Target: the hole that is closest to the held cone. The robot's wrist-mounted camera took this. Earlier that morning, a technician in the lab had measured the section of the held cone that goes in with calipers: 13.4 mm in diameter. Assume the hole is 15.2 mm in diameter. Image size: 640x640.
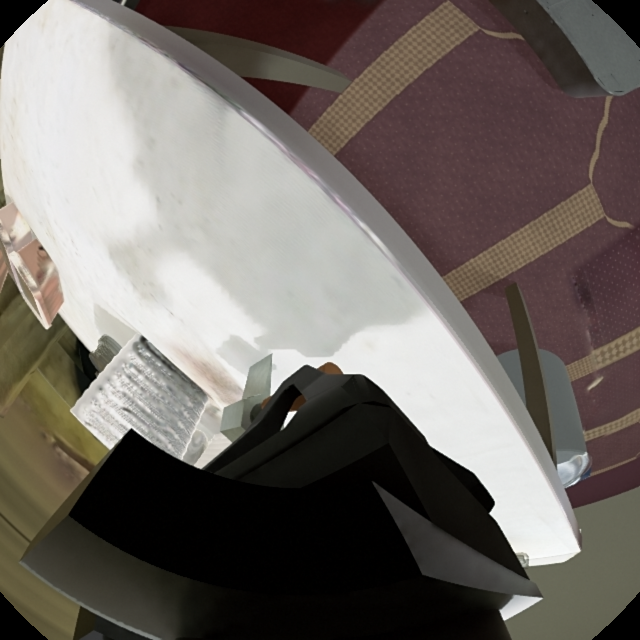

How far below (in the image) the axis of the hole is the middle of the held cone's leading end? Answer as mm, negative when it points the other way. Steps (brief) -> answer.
Leading end at (266, 407), hole at (264, 417)
Gap along the axis ≈ 5.1 mm
Pushed straight in, it lands at (261, 409)
Its miss has a component of 9.3 px toward the top of the picture
Scale that way ≈ 2.08 px/mm
Offset = 9.3 / 2.08 = 4.5 mm
So: -4.5
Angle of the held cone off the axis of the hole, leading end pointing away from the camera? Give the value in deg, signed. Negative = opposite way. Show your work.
Leading end at (266, 407)
20 mm back along its center line: (298, 396)
If it were straight, that would be at (289, 399)
The difference has a component of 10.2 px further from the camera
At about 1.92 px/mm, that's 10.2 / 1.92 = 5.3 mm
Its back end leans asin(5.3 / 20) = 15° that way, so its leading end points nearer to the camera
So: -15
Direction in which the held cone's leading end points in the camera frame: [-0.79, 0.41, 0.45]
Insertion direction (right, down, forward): [-0.63, 0.40, 0.67]
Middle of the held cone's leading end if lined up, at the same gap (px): (269, 416)
